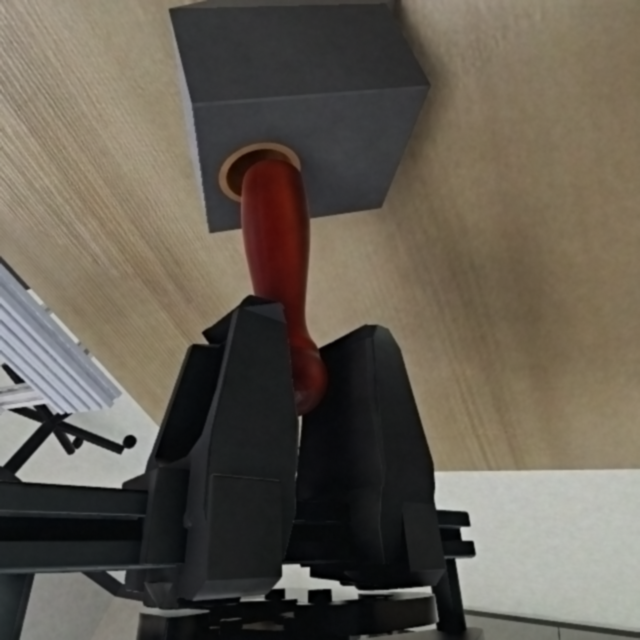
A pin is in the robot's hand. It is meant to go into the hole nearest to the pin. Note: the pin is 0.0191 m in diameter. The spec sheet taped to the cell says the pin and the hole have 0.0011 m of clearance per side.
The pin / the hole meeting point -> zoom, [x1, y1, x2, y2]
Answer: [170, 80, 430, 340]
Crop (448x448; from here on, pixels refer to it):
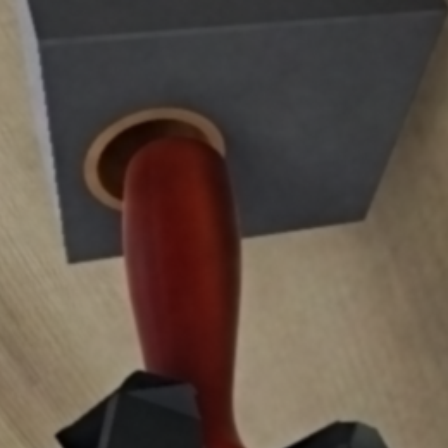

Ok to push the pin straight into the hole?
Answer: Not yet. Tilt the pin's tail end 10° to the right and 9° further from the camera, pivoting on its leading end. Shift the pin 3 mm to the left and 4 mm further from the camera. Then push it straight in.
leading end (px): x=178, y=176
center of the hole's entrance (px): x=155, y=164
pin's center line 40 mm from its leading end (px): x=190, y=367
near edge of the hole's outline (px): x=142, y=122
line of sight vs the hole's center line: 48°
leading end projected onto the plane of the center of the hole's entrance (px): x=168, y=145
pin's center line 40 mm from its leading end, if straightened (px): x=241, y=377
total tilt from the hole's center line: 13°
